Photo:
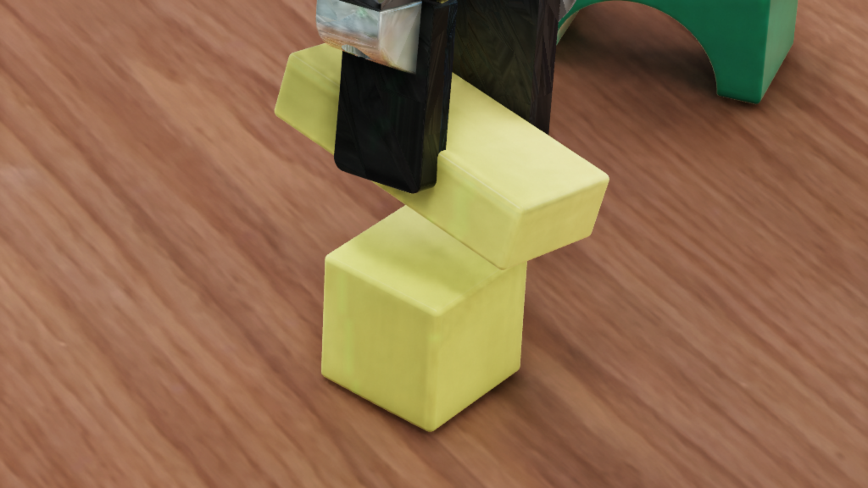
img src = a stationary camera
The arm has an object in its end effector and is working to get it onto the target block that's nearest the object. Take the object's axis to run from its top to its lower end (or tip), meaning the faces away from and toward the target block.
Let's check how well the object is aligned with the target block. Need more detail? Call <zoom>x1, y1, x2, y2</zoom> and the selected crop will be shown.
<zoom>190, 0, 650, 460</zoom>
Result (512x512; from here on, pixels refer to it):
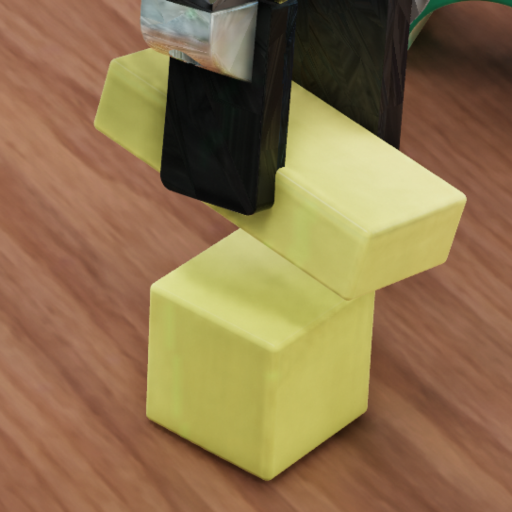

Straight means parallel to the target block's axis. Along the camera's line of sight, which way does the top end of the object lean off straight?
Away from the camera

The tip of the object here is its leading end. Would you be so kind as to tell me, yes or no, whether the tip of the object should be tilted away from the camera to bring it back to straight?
Yes

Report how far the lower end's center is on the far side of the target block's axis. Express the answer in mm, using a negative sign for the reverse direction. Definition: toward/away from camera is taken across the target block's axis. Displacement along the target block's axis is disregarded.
0.2

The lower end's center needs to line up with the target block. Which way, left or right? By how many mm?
0.0 mm

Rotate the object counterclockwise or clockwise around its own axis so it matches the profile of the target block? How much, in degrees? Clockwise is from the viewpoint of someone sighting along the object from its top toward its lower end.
1° counterclockwise

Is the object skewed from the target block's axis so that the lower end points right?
no

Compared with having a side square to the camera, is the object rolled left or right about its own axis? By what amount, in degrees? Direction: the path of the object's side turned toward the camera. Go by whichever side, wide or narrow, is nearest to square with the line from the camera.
31° left
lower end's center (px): x=267, y=196
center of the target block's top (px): x=263, y=280
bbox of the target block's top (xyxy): [146, 214, 380, 350]
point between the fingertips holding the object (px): x=278, y=179
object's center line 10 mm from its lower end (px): x=283, y=147
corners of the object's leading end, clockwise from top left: x=89, y=127, x=194, y=94, x=447, y=264, x=346, y=305
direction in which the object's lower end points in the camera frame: [-0.28, 0.83, 0.49]
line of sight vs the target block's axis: 54°
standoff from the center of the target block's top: 17.9 mm
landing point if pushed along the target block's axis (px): x=263, y=280
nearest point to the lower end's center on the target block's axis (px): x=267, y=196
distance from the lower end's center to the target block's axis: 0.2 mm
